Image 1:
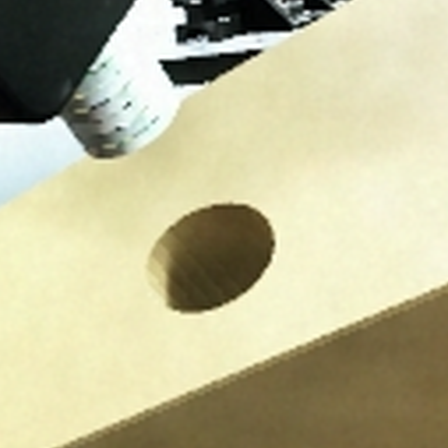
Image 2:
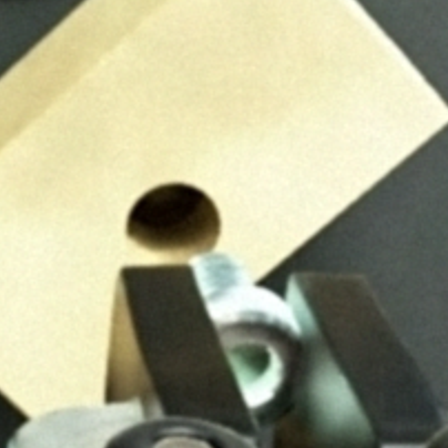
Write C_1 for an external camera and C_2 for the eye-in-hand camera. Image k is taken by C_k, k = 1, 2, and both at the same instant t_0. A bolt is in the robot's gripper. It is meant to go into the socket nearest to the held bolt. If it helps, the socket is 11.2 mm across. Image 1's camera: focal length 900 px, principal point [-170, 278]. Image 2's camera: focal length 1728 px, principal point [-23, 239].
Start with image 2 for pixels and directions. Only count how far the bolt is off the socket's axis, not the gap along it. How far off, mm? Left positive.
-2.2 mm
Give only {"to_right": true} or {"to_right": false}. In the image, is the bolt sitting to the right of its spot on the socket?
{"to_right": true}
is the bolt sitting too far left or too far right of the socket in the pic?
too far right
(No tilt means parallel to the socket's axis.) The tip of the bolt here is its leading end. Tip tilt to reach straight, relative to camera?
4° toward the camera.
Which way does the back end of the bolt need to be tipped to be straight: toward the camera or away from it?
The back end needs to be tipped away from the camera.
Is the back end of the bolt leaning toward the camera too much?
Yes
